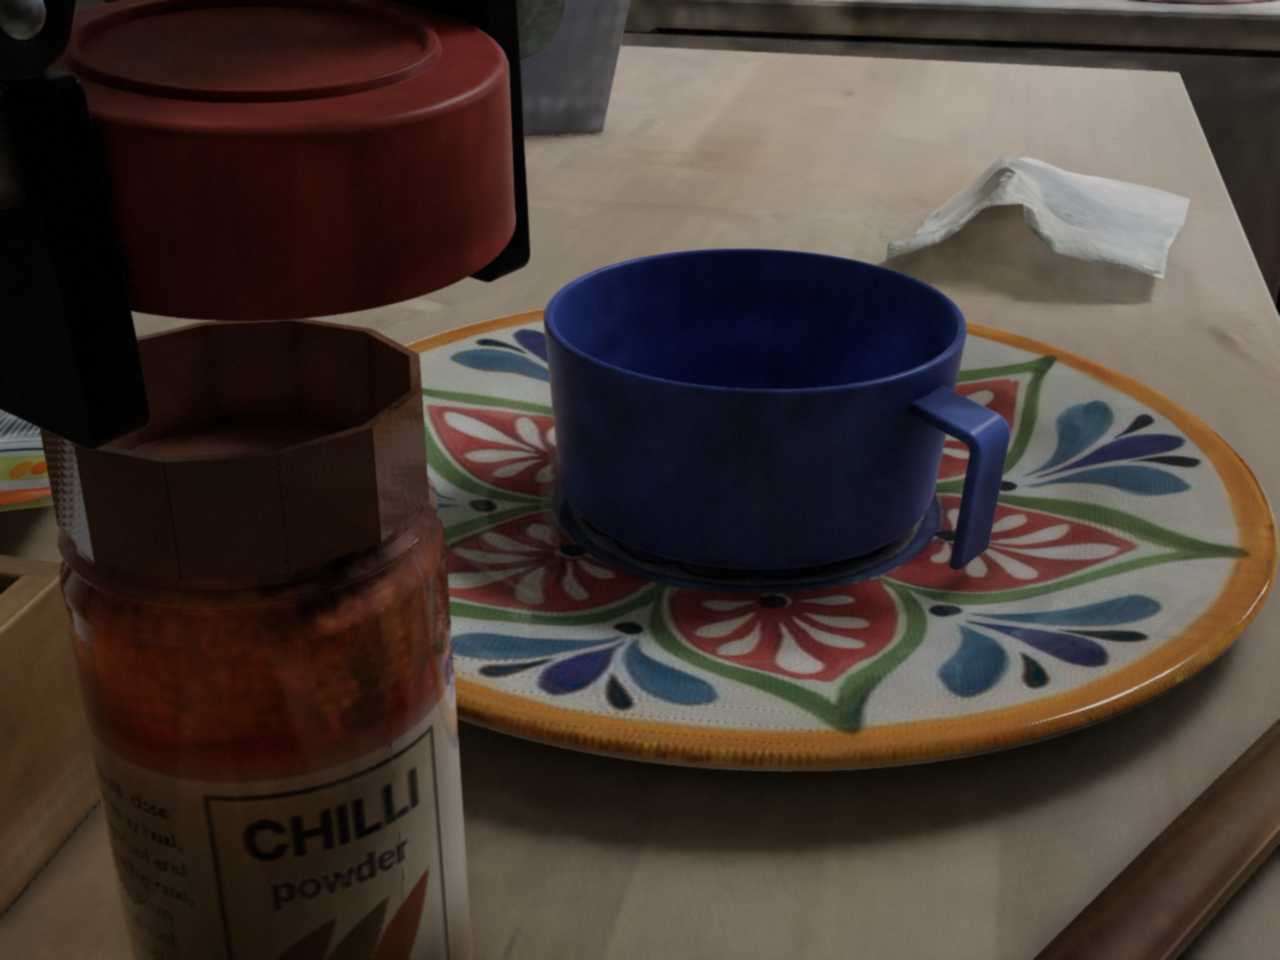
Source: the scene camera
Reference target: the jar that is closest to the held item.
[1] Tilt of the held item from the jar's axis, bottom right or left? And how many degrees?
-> Left, 1.2°
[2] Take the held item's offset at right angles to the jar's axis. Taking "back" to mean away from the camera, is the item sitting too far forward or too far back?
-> too far forward
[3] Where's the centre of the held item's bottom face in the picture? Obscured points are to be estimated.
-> (270, 218)
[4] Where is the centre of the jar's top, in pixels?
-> (236, 381)
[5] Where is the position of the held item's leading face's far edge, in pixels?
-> (258, 139)
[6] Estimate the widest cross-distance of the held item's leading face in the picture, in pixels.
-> 506 px
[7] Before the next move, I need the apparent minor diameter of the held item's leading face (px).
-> 182 px
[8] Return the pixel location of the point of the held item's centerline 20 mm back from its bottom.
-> (256, 44)
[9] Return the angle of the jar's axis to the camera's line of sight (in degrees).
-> 68.3°
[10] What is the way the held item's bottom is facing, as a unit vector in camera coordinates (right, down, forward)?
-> [-0.05, 0.86, 0.51]
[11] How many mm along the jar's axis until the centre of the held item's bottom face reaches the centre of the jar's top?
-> 27 mm
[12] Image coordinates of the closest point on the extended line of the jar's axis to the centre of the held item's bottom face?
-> (212, 180)
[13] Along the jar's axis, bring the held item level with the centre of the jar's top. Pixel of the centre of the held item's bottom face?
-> (293, 433)
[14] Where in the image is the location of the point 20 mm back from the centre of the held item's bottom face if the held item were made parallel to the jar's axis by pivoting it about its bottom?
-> (252, 41)
